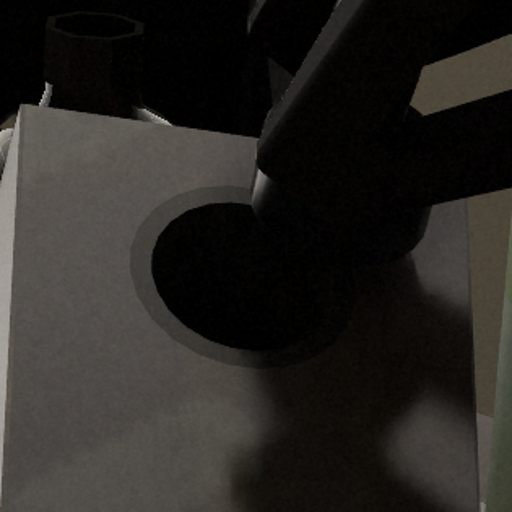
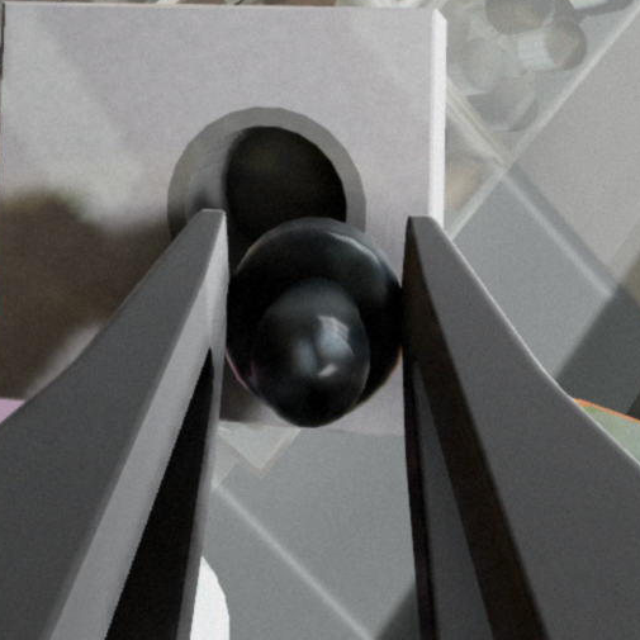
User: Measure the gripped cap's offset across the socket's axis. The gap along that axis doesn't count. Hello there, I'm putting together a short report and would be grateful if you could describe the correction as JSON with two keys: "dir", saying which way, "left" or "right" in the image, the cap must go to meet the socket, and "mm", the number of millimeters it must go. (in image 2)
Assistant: {"dir": "left", "mm": 7.8}
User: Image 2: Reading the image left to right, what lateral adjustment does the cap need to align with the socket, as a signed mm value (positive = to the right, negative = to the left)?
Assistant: -7.8 mm
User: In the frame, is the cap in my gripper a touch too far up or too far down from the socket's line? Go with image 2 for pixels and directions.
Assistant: down
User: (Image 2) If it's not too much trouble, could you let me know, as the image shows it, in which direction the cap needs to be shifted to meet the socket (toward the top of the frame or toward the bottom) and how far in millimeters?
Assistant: Toward the top of the frame, 10.9 mm
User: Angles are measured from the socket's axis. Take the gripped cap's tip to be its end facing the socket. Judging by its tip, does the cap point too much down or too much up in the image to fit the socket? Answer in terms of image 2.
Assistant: down
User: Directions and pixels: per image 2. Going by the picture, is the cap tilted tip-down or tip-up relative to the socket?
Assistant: tip-down
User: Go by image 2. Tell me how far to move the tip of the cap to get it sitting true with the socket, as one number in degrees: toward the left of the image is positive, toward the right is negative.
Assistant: -9°
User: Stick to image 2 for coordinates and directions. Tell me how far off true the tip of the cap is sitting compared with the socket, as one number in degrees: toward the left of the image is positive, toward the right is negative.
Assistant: 9°
